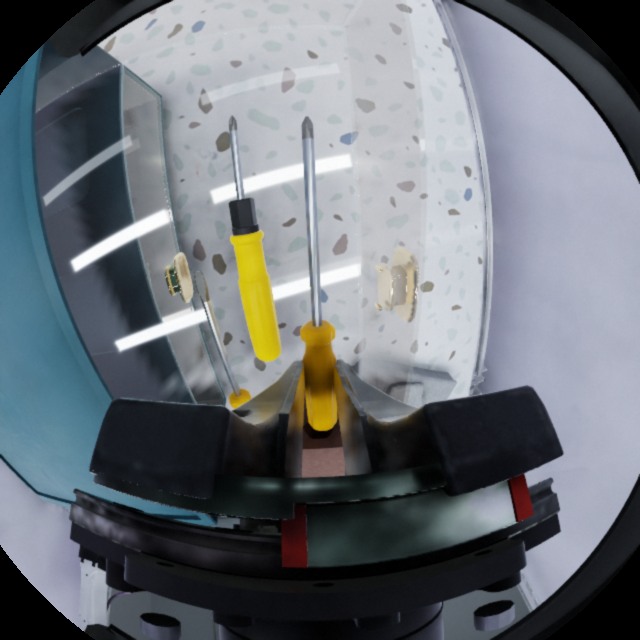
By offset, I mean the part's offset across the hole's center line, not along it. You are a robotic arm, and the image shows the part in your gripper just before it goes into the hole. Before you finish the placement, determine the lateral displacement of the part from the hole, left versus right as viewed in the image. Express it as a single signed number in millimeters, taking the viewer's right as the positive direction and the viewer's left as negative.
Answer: +2.6 mm
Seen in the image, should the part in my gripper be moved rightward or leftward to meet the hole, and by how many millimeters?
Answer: Leftward, 2.6 mm
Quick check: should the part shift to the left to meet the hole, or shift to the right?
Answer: It should shift to the left.
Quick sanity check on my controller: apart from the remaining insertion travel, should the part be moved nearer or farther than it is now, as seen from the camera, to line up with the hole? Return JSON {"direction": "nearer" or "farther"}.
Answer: {"direction": "nearer"}
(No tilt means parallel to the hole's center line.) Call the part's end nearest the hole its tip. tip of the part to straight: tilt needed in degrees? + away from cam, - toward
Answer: +3°
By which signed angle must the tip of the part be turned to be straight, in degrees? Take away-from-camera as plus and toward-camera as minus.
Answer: +3°
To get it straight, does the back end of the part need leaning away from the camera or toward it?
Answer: Toward the camera
